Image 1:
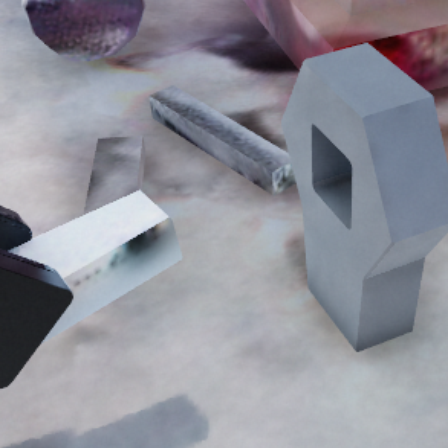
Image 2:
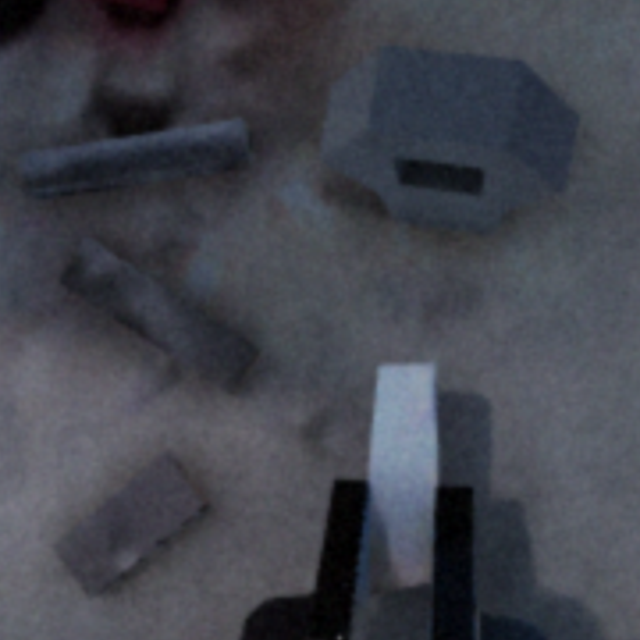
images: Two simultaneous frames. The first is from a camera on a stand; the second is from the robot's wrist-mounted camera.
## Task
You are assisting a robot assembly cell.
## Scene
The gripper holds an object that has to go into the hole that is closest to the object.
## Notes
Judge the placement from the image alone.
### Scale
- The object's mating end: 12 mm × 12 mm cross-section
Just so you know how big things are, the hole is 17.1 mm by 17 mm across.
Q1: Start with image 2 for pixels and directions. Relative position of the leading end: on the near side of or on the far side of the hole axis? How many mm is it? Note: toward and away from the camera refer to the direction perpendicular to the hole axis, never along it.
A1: near side, 1.9 mm
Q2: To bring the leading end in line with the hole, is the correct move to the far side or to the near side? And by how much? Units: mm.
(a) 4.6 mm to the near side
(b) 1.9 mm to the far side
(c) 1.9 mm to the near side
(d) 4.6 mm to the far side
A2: b
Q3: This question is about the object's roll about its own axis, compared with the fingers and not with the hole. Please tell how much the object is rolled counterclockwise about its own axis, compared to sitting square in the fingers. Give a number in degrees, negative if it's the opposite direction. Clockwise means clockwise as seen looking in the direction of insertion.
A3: -1
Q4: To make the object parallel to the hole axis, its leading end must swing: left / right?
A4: right
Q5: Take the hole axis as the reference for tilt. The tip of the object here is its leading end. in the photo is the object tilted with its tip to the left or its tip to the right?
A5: left
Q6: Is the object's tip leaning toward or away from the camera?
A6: It's leaning toward the camera.
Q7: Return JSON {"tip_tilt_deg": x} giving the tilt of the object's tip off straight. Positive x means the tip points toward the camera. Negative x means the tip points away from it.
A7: {"tip_tilt_deg": 6}
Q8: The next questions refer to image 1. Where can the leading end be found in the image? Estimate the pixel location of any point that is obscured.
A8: [163, 223]
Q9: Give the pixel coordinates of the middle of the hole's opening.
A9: [331, 176]
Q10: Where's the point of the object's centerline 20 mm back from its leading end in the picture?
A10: [67, 274]
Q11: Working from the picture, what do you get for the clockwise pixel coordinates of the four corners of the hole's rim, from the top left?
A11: [311, 121], [352, 163], [351, 232], [312, 188]
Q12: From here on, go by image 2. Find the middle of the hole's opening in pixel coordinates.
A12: [439, 177]
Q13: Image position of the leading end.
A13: [408, 361]
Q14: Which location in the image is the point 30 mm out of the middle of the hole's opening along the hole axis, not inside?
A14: [411, 331]
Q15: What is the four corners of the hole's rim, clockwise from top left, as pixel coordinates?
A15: [392, 156], [484, 169], [482, 195], [399, 184]
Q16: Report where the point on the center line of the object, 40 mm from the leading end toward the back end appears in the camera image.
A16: [400, 566]
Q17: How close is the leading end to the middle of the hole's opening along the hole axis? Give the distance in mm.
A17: 35.9 mm
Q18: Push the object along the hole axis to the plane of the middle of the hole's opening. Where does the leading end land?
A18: [441, 174]
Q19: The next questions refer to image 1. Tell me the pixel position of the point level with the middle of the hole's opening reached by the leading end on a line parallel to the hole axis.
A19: [332, 170]
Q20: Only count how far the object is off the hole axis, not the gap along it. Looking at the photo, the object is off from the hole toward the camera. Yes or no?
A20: Yes
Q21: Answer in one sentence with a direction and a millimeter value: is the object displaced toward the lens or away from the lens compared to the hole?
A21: It is displaced 1.5 mm toward the lens.
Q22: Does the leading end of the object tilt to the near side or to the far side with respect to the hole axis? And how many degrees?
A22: far side, 2°
